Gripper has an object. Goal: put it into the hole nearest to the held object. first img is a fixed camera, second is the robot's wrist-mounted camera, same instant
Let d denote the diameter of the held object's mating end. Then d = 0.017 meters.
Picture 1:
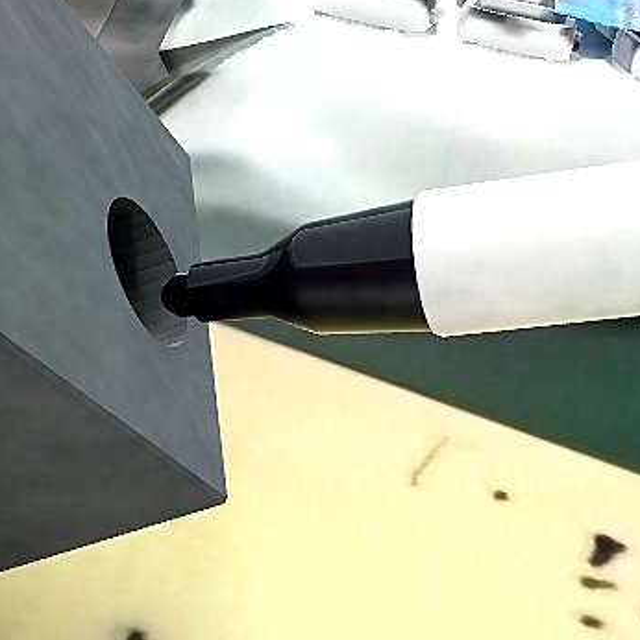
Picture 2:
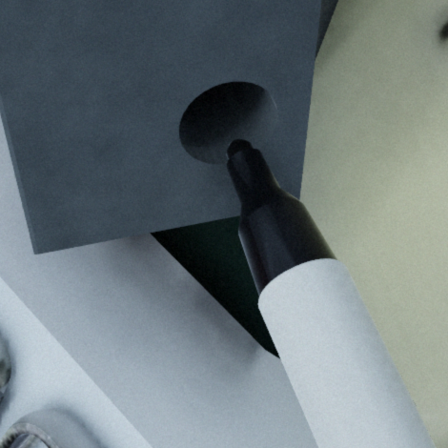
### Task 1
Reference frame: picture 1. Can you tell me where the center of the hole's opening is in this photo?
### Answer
(149, 272)
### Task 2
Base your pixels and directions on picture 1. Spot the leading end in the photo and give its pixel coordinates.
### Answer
(162, 297)
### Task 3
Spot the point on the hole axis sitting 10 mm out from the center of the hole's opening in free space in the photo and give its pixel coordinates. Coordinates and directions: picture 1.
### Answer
(226, 246)
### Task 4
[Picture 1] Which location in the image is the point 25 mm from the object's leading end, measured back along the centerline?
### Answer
(365, 272)
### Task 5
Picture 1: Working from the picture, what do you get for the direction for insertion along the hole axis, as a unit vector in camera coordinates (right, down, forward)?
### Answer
[-0.95, 0.30, 0.11]
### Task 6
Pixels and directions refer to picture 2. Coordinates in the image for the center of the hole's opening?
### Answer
(229, 124)
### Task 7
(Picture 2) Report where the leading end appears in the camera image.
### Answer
(235, 141)
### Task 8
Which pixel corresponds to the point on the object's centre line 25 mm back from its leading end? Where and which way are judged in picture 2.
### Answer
(285, 250)
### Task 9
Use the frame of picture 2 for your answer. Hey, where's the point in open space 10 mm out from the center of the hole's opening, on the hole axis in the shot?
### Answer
(245, 161)
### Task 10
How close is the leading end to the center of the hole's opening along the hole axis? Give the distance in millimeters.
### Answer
0.9 mm
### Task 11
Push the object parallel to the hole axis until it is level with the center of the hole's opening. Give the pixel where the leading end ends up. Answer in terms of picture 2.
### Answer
(233, 138)
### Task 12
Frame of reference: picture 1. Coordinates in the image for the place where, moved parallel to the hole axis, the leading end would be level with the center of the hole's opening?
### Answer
(155, 300)
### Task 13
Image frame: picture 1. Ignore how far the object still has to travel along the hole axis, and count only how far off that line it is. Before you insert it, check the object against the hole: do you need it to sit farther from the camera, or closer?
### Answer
Farther
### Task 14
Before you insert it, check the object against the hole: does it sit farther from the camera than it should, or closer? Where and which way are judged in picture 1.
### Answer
Closer
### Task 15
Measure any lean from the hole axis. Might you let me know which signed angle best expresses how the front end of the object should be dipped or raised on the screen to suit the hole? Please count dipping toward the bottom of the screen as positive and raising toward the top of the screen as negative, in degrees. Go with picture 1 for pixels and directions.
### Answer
+10°
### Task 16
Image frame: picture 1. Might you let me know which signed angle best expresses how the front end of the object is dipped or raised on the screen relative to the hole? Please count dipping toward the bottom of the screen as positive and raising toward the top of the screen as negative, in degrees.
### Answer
-10°
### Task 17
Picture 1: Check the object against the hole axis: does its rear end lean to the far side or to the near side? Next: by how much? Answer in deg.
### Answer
3° to the near side
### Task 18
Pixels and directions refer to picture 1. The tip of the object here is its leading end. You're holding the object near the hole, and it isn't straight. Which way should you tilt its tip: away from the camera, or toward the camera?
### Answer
toward
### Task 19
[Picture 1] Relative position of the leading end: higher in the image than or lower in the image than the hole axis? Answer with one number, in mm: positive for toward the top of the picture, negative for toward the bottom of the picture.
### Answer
-3.4
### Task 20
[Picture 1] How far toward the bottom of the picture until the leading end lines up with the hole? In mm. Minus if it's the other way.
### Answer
-3.4
